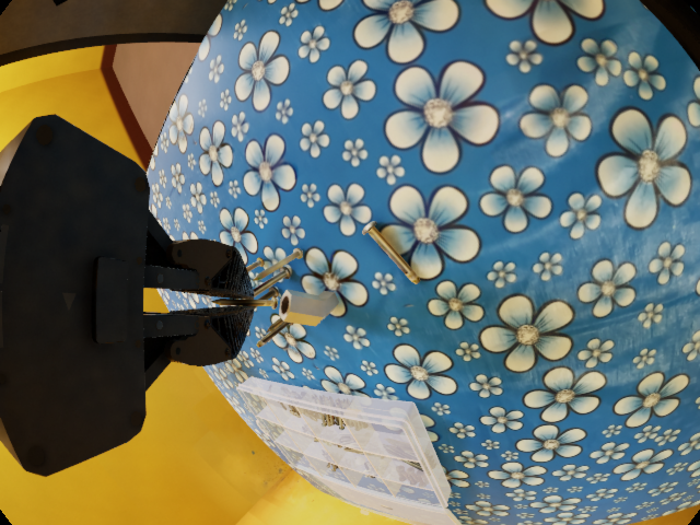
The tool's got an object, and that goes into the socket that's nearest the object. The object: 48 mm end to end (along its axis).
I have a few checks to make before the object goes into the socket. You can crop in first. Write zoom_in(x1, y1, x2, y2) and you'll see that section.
zoom_in(220, 240, 330, 350)
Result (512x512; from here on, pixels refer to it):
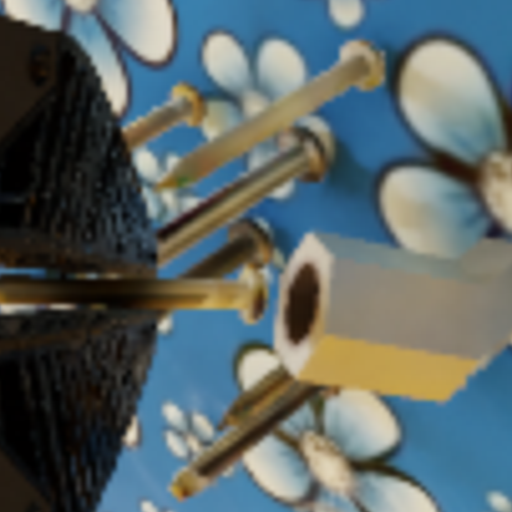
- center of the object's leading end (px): (264,295)
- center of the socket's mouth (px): (301,303)
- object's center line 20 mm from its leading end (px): (141,292)
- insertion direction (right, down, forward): [0.81, 0.23, 0.54]
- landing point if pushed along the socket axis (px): (294,300)
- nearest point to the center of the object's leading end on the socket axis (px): (270,297)
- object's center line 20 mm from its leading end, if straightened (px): (144,271)
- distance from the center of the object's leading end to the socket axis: 3.1 mm
